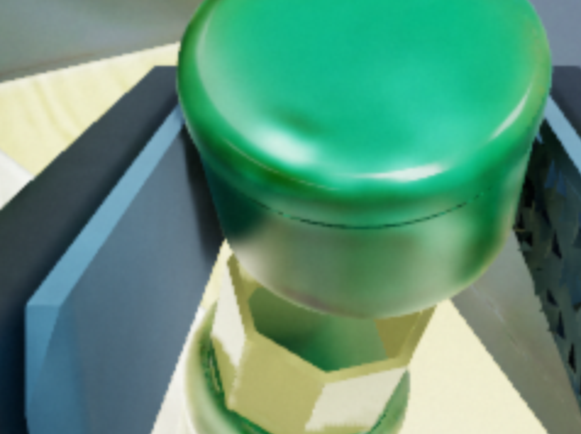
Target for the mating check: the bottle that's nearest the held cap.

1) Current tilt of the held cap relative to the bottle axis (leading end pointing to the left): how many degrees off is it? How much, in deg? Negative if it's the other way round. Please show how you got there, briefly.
Leading end at (366, 182)
20 mm back along its center line: (362, 60)
If it were straight, that would be at (414, 53)
The difference has a component of 44.9 px to the left
At about 10.34 px/mm, that's 44.9 / 10.34 = 4.3 mm
Its top leans asin(4.3 / 20) = 12° that way, so its leading end points to the right
So: -12

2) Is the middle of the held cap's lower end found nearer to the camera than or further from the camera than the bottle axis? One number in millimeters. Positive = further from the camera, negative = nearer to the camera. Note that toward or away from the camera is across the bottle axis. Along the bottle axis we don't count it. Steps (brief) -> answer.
Leading end at (366, 182), bottle at (334, 281)
Gap along the axis ≈ 20.3 mm
Pushed straight on, it lands at (330, 278)
Its miss has a component of 1.6 px further from the camera
Scale that way ≈ 6.32 px/mm
Offset = 1.6 / 6.32 = 0.3 mm
So: 0.3

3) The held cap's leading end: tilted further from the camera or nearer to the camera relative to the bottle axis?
Further
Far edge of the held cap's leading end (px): (401, 76)
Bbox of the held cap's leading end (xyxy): [217, 74, 517, 320]
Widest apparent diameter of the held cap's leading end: 300 px
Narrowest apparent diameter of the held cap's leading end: 246 px
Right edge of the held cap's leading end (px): (515, 218)
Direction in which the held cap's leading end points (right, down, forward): [0.03, 0.65, 0.76]
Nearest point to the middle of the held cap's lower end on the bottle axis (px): (370, 185)
